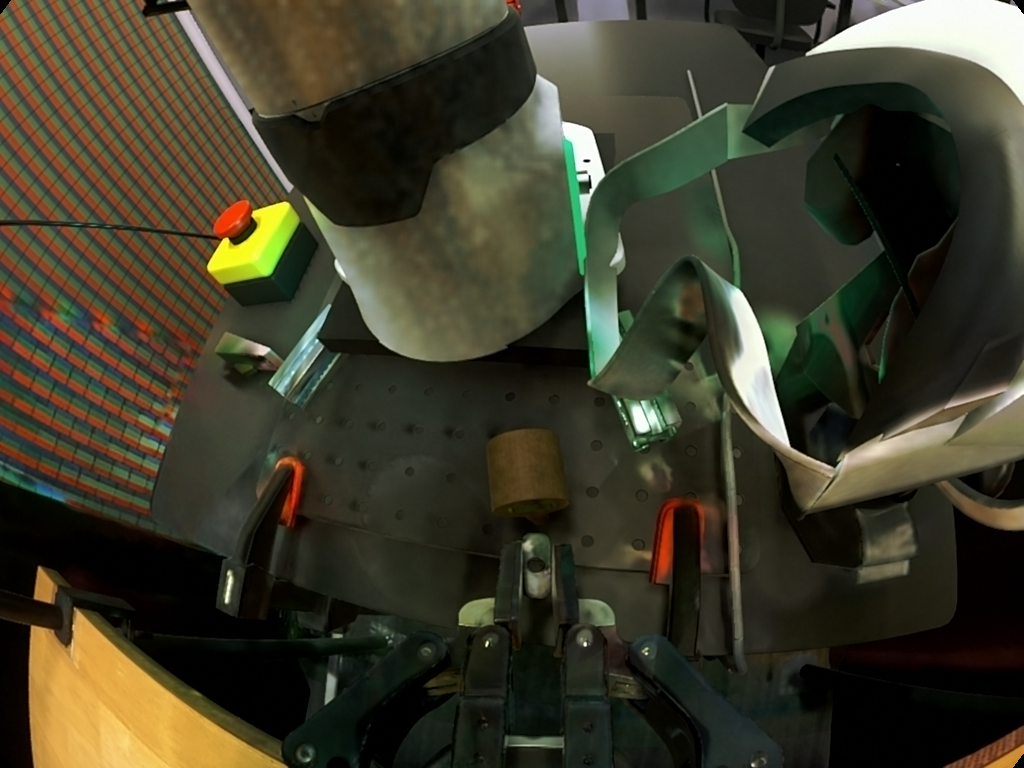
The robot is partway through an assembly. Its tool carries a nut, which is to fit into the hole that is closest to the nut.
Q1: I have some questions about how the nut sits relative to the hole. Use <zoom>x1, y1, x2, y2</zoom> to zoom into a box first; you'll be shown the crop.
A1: <zoom>440, 460, 590, 610</zoom>
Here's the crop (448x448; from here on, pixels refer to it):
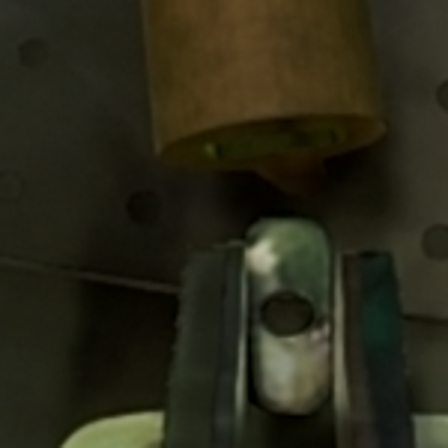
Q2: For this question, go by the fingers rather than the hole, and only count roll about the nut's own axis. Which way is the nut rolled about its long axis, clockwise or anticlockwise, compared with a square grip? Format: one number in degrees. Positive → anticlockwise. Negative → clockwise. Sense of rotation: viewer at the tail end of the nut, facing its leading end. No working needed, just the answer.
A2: -1
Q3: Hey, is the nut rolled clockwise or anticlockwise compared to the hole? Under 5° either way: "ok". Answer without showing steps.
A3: clockwise
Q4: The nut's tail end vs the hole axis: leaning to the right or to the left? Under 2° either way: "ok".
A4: left
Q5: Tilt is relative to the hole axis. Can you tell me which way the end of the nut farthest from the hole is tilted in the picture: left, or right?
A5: Left
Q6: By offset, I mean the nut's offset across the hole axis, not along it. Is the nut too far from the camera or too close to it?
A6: Too close to the camera, by 3.7 mm.
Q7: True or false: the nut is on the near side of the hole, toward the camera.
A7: True
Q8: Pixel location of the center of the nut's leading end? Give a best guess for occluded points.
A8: (285, 219)
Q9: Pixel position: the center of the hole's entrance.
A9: (272, 144)
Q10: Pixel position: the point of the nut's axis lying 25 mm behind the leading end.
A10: (289, 406)
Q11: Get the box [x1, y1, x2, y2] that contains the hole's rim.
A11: [202, 126, 339, 160]
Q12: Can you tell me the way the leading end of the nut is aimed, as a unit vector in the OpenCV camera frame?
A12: [-0.01, -0.89, 0.45]
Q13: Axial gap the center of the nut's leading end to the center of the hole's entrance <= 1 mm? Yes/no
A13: no
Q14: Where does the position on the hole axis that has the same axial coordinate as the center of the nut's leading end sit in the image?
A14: (282, 224)
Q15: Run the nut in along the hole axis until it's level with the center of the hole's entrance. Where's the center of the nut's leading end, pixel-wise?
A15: (275, 137)
